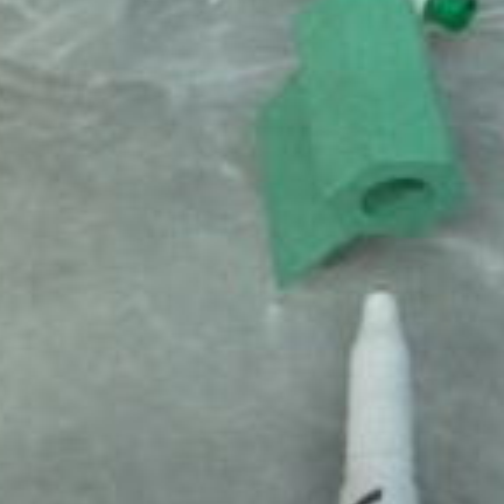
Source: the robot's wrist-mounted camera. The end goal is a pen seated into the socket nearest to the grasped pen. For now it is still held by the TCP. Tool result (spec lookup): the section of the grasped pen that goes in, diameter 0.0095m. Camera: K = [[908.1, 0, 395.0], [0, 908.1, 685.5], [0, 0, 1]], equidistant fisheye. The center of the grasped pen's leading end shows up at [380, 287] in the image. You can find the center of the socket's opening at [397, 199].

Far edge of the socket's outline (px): [400, 218]
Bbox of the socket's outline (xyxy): [360, 177, 434, 219]
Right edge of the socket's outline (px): [434, 192]
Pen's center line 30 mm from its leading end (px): [379, 474]
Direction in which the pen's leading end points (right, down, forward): [0.00, -0.98, 0.20]
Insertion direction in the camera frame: [-0.16, -0.98, 0.07]
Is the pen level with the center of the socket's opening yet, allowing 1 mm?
No
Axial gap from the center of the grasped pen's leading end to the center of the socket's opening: 15.7 mm
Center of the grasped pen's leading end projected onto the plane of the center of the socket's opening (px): [364, 200]
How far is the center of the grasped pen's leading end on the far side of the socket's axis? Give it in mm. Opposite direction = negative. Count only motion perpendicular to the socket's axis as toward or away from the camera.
-1.4
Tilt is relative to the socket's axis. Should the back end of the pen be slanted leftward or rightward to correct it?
It should be slanted rightward.
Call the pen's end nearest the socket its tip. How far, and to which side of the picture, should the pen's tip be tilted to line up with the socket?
9° to the left
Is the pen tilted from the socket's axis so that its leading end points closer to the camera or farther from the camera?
Farther
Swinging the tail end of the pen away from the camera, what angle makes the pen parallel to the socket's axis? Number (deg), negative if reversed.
8
